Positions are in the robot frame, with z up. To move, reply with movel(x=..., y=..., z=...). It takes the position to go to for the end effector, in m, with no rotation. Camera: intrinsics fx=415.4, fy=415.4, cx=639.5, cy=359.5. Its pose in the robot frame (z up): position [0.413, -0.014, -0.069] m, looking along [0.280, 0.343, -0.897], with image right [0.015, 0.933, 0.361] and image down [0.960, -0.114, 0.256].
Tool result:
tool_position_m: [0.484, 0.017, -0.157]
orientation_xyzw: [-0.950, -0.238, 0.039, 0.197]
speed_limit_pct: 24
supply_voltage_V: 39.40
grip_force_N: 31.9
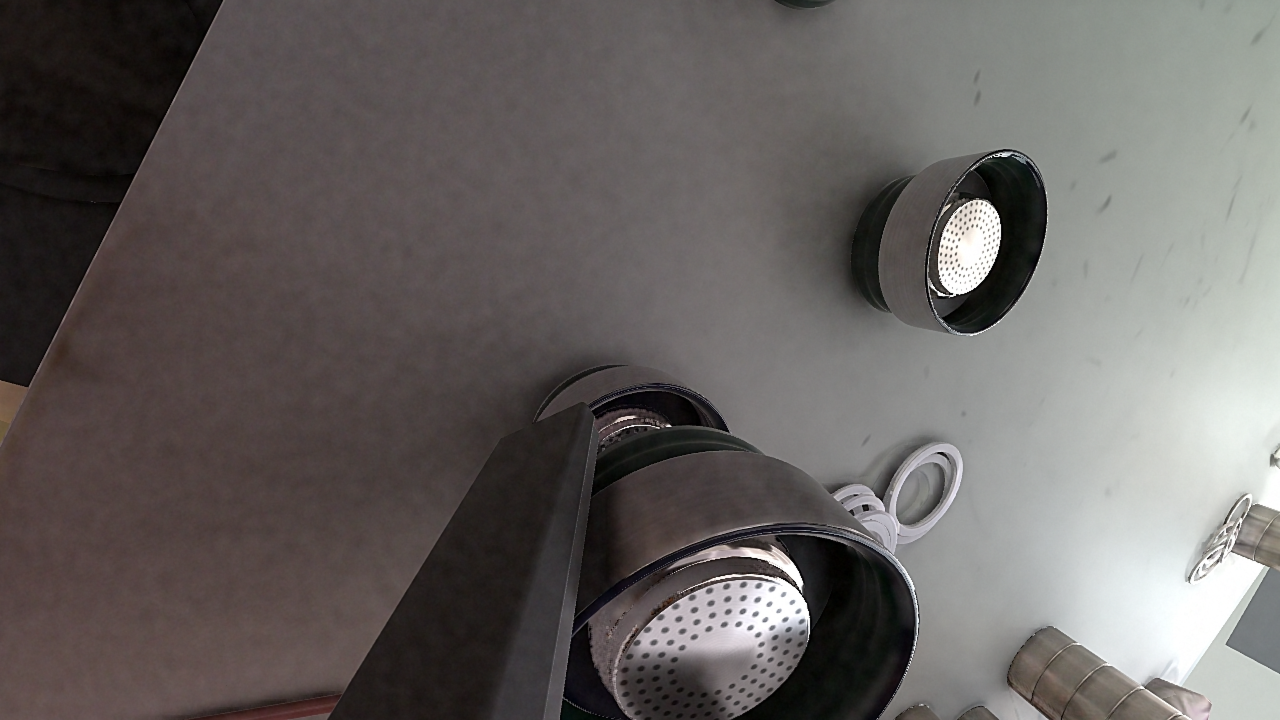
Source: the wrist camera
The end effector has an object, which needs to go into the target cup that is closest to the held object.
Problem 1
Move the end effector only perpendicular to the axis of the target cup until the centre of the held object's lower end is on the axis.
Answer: movel(x=0.489, y=0.021, z=-0.157)
